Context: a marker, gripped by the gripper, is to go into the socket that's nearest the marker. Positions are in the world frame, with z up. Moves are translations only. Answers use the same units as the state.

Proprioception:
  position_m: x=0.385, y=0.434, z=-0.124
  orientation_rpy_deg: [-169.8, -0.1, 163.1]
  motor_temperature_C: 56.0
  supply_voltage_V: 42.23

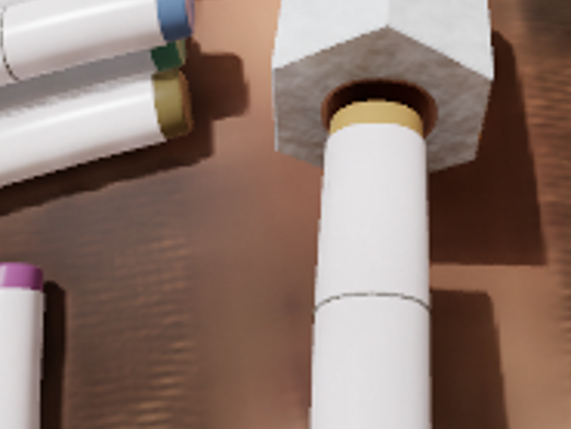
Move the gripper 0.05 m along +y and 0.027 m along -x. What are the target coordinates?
x=0.358, y=0.484, z=-0.124
